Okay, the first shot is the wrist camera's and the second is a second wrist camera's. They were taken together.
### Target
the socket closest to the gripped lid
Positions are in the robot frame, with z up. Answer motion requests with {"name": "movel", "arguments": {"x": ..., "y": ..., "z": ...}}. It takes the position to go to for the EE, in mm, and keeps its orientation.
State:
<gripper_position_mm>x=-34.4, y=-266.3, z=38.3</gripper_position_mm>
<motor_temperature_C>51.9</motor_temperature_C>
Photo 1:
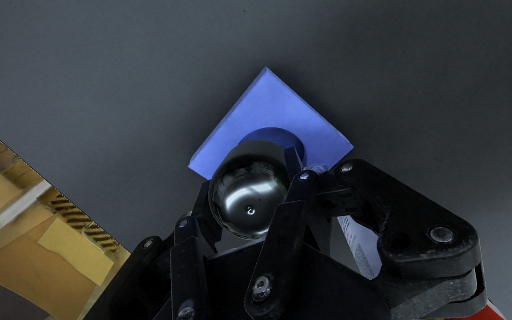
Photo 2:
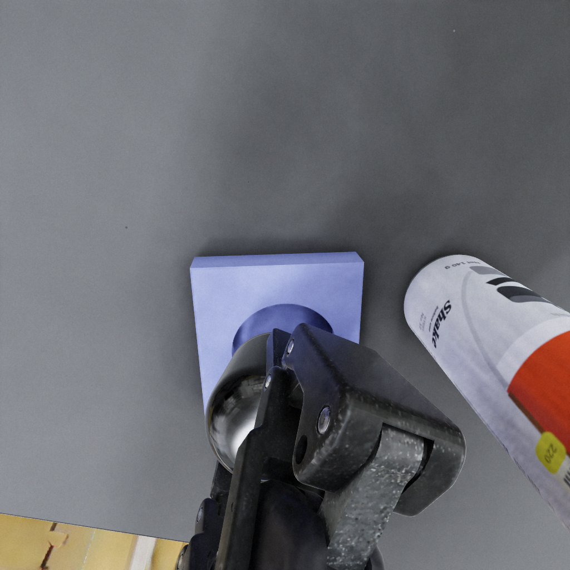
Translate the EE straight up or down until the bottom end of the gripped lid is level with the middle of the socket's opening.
{"name": "movel", "arguments": {"x": -34.4, "y": -266.3, "z": 26.9}}
